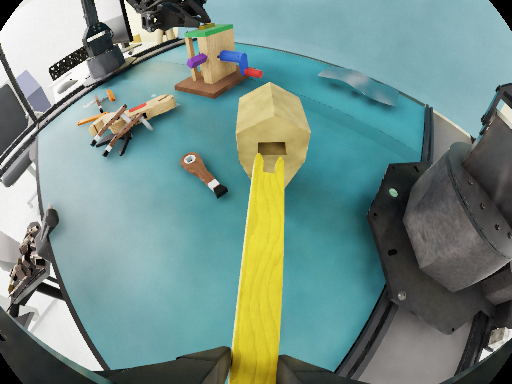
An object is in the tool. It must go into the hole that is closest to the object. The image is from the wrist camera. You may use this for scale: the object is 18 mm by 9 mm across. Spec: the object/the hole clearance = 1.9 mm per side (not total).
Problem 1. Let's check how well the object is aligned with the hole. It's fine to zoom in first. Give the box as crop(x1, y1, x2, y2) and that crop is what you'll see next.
crop(200, 110, 360, 270)
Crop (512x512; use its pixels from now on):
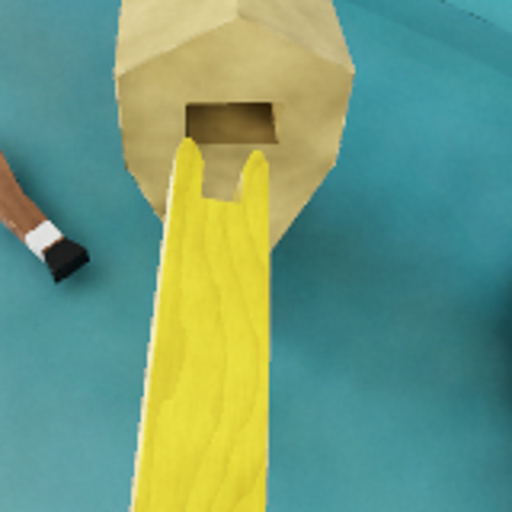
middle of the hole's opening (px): (233, 123)
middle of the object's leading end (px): (219, 155)
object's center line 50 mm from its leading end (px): (205, 380)
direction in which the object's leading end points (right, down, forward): [0.08, -0.80, 0.60]
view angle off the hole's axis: 43°
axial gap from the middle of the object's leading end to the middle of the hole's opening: 17.3 mm
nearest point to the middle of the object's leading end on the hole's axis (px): (238, 180)
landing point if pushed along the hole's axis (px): (215, 99)
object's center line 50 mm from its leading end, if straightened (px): (233, 385)

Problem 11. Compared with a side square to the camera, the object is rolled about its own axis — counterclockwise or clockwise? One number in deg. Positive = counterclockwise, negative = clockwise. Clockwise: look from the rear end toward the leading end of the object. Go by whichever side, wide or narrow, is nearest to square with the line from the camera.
-9

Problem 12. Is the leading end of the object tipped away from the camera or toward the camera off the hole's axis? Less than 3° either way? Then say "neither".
neither

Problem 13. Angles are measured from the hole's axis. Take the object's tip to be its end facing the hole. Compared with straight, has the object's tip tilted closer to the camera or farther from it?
Farther from the camera.

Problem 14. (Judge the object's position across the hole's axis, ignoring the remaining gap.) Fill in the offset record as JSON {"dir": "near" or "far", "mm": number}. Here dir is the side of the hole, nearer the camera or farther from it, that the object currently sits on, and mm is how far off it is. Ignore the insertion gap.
{"dir": "near", "mm": 7.8}

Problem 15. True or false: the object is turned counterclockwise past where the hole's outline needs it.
False

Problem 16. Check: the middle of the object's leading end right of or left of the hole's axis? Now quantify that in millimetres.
left, 3.5 mm

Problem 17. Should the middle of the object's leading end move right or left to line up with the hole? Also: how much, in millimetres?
right, 3.5 mm

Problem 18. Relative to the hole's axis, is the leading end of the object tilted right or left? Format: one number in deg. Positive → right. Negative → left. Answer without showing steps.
+5
